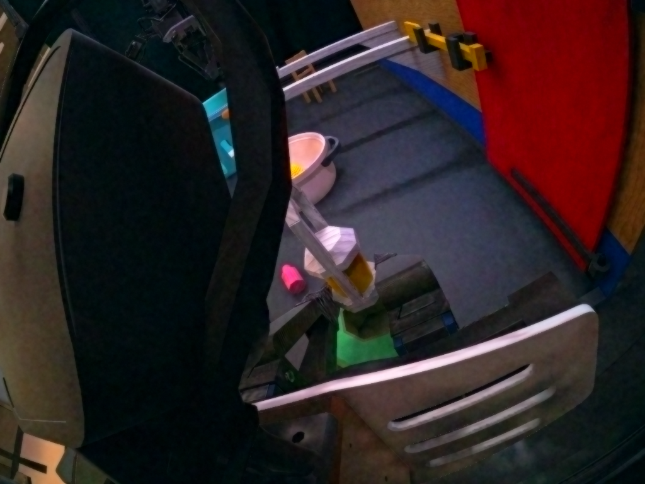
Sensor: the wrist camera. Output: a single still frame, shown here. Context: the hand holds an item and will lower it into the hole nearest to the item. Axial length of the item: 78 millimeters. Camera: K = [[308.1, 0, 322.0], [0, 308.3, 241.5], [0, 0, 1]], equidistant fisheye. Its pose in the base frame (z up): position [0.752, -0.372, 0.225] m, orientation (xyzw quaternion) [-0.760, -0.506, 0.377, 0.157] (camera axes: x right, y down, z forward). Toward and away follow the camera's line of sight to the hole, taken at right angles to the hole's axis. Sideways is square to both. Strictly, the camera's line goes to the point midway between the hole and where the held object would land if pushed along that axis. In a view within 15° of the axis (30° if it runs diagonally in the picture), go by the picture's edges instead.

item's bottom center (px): (361, 289)
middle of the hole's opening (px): (369, 312)
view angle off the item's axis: 47 degrees
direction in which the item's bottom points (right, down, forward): [0.53, 0.67, 0.52]
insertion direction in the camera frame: [0.41, 0.62, 0.67]
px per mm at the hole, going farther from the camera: 1.3
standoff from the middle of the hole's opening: 29.9 mm
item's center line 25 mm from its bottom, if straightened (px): (345, 265)
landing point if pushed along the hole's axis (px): (375, 312)
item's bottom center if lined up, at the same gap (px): (353, 289)
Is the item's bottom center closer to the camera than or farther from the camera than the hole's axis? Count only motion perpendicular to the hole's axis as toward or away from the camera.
closer
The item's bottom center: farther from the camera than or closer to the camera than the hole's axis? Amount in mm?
2.9 mm closer
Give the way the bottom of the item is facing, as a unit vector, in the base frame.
[0.16, 0.10, -0.98]
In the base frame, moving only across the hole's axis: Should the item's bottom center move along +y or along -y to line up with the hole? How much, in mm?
4.1 mm -y
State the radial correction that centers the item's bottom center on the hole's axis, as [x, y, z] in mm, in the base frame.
[-2.2, -4.1, 0.0]
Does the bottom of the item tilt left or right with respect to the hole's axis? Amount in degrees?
4 degrees right
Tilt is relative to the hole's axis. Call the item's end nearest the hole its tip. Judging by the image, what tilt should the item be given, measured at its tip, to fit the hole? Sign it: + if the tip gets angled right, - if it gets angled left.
-4°
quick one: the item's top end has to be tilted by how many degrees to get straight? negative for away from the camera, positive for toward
+10°
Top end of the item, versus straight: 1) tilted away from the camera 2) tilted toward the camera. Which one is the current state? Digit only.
1
